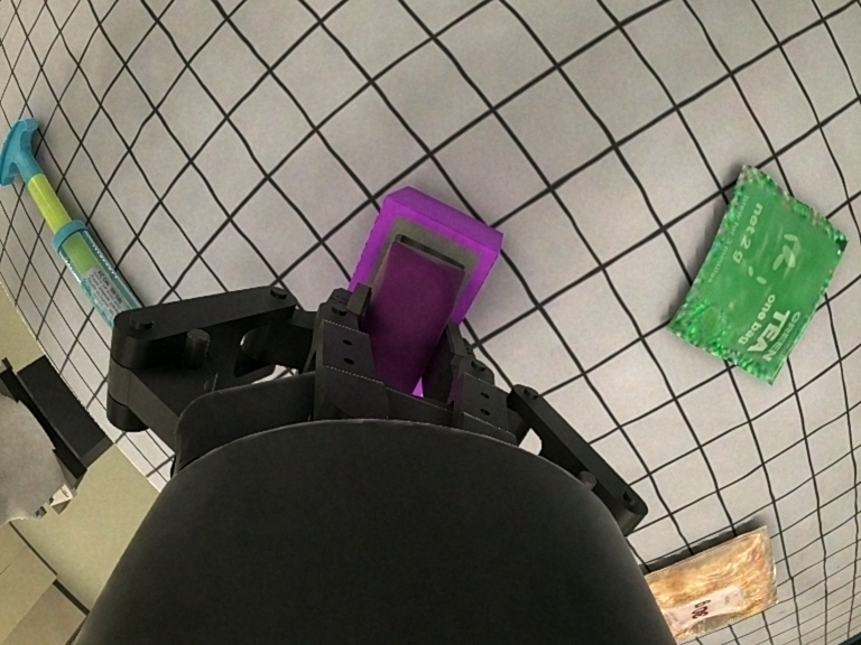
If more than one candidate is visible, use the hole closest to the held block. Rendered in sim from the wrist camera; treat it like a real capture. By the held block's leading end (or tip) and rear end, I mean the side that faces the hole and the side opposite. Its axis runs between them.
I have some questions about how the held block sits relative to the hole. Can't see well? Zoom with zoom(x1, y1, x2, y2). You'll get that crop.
zoom(310, 180, 550, 420)
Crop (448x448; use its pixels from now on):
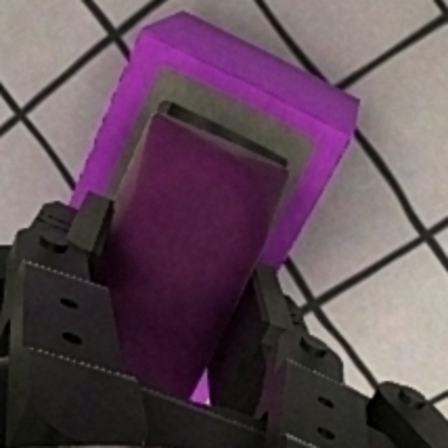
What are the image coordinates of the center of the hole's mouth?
(172, 244)
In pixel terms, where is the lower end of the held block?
(161, 260)
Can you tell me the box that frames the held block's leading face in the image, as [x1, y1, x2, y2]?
[49, 107, 280, 400]
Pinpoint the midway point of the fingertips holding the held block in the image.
(161, 278)
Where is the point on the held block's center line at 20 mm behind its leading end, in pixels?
(163, 284)
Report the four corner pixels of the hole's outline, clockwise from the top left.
(162, 96), (292, 161), (181, 375), (68, 317)
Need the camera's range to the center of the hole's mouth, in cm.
20.0 cm
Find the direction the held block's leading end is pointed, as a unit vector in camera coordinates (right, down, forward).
[-0.09, -0.25, 0.96]
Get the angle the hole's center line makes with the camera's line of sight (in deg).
26
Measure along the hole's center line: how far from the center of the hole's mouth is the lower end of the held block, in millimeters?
11.9 mm
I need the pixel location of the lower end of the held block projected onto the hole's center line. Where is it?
(159, 263)
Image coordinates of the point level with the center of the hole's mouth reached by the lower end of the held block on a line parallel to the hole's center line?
(174, 242)
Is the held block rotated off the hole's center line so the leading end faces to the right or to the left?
Left
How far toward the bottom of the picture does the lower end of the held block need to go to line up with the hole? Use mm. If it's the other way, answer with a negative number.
0.8
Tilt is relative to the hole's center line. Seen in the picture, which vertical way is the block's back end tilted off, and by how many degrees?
Up, 9°
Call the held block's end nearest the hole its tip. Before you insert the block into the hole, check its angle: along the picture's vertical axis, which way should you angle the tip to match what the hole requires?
Up
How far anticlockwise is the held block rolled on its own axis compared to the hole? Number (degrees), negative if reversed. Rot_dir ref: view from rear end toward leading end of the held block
1
